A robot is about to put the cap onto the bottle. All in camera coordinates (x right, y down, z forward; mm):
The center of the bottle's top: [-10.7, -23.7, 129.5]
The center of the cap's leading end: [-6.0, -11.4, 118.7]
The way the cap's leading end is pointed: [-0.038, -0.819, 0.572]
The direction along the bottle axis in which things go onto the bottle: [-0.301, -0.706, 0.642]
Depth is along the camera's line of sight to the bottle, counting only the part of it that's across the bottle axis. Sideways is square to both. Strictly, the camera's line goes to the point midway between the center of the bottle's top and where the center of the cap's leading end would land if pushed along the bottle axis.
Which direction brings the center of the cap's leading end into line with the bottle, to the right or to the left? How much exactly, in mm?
0 mm

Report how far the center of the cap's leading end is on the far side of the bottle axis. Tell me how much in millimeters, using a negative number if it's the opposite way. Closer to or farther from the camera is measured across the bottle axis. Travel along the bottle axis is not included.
0

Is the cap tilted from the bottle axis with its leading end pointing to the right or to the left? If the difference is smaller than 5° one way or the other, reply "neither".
right

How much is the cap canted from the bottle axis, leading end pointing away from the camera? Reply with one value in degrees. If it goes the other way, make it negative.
-3
